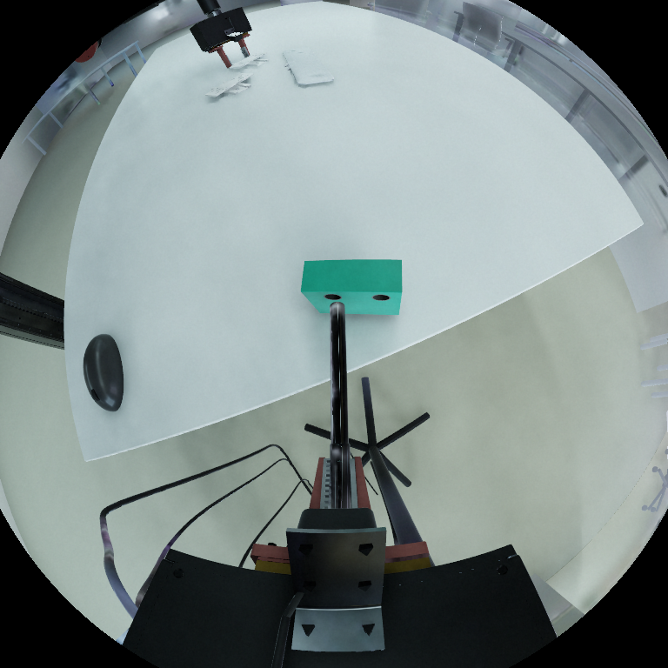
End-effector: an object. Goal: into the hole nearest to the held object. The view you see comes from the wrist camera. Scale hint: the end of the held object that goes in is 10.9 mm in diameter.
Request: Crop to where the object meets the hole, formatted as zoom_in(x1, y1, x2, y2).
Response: zoom_in(280, 260, 380, 360)
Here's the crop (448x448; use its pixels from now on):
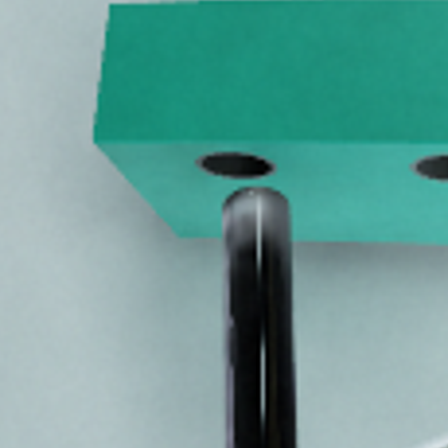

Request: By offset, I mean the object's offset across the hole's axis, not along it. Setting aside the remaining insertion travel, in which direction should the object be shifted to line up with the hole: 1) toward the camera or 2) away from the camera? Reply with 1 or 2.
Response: 2

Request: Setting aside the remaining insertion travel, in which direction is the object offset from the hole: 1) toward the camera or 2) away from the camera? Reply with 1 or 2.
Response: 1

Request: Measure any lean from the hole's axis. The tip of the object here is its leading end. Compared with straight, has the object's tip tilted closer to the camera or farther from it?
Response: Farther from the camera.
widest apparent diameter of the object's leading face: 67 px
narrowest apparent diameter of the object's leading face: 30 px
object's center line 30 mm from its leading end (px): (259, 374)
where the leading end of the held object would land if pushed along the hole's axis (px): (258, 160)
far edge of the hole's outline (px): (235, 177)
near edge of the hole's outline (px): (236, 153)
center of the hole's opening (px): (236, 165)
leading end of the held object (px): (255, 197)
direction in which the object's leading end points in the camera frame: [-0.01, -0.94, 0.35]
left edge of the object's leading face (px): (222, 197)
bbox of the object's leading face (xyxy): [222, 181, 289, 212]
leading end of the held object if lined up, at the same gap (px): (233, 202)
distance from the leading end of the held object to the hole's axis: 5 mm
